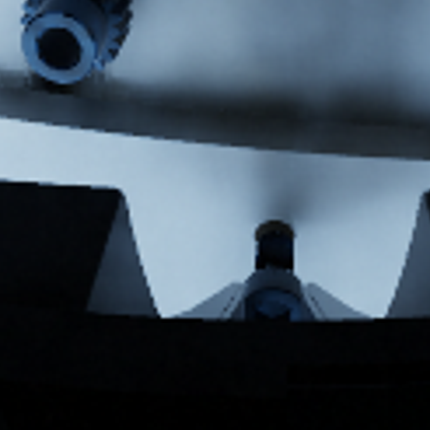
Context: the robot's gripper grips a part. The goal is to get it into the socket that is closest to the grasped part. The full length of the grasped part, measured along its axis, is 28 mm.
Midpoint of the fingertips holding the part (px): (270, 299)

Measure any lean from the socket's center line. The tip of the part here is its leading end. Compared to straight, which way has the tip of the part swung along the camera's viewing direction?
Away from the camera

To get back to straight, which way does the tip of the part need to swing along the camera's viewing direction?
Toward the camera
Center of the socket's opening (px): (274, 236)
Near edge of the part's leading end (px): (275, 229)
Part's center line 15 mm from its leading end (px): (273, 280)
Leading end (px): (275, 245)
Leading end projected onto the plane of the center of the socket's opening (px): (275, 237)
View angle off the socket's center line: 38°
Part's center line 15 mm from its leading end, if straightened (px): (273, 290)
